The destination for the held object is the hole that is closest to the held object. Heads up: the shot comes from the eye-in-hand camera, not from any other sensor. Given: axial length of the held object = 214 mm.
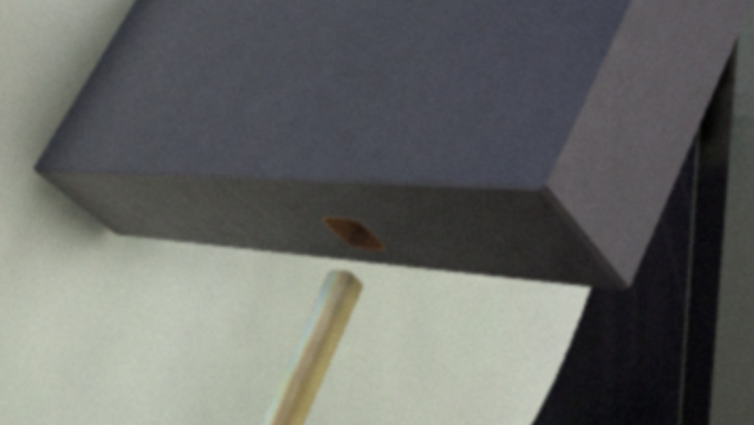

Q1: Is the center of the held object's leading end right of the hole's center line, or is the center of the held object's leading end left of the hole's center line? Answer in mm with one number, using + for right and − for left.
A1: 1.8
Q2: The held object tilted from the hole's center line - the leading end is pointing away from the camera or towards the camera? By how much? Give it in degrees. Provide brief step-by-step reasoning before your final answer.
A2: If it were straight, the held object would be seen about 72° from end-on
It's seen about 68° from end-on
Its tail end leans 72 - 68 = 4° towards the camera, so its leading end points away from the camera
=> away, 4 deg
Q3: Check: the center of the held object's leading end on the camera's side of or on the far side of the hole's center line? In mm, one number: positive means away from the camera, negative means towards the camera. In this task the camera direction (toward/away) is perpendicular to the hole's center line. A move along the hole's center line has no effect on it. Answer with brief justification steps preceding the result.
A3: Leading end at (346, 277), hole at (354, 233)
Gap along the axis ≈ 5.6 mm
Pushed straight in, it lands at (363, 243)
Its miss has a component of 4.5 px away from the camera
Scale that way ≈ 2.52 px/mm
Offset = 4.5 / 2.52 = 1.8 mm
=> 1.8
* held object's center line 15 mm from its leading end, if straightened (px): (298, 372)
